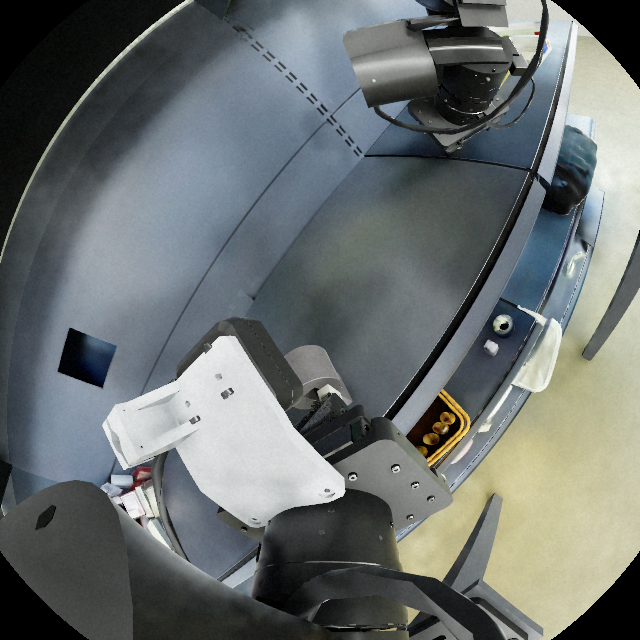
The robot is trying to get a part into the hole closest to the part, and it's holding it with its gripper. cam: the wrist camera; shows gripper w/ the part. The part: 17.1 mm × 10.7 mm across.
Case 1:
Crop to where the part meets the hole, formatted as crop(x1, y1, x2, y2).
crop(300, 340, 400, 440)
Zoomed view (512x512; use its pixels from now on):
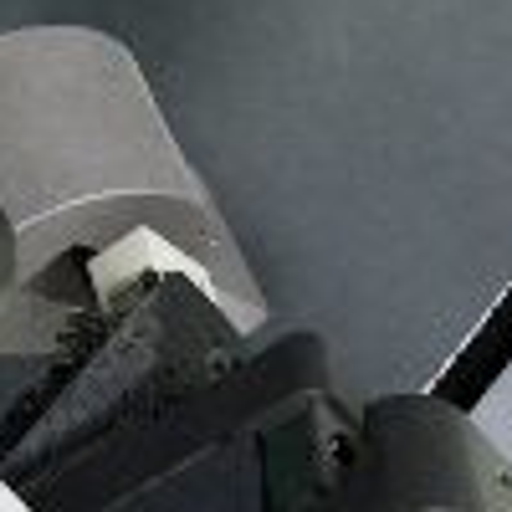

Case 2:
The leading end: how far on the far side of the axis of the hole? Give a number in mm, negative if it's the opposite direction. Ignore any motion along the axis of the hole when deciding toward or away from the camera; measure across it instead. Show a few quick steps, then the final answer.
Leading end at [146, 264], hole at [85, 279]
Gap along the axis ≈ 4.2 mm
Pushed straight in, it lands at [136, 242]
Its miss has a component of 13.8 px toward the camera
Scale that way ≈ 3.18 px/mm
Offset = 13.8 / 3.18 = 4.3 mm
Answer: -4.3

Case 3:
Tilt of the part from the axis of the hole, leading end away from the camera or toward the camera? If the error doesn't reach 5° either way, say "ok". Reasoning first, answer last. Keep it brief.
If it were straight, the part would be seen about 61° from end-on
It's seen about 53° from end-on
Its back end leans 61 - 53 = 8° toward the camera, so its leading end points away from the camera
Answer: away

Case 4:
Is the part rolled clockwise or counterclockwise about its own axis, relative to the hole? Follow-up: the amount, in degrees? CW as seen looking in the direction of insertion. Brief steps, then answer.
Across its leading end, its midline runs from [119, 282] to [174, 246]
Matched to the hole, that would run from [121, 283] to [172, 244]
So it's rolled about 6° clockwise
Answer: clockwise, 6°

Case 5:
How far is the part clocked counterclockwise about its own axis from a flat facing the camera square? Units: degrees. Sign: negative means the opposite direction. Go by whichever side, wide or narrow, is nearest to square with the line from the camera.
25

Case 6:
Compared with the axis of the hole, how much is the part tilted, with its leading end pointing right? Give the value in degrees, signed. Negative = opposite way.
5

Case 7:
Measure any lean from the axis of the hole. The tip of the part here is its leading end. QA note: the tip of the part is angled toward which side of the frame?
Right

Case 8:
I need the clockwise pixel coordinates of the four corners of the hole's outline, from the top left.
[15, 290], [74, 242], [152, 268], [95, 313]

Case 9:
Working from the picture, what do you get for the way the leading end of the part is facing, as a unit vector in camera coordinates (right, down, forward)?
[-0.22, -0.57, 0.79]
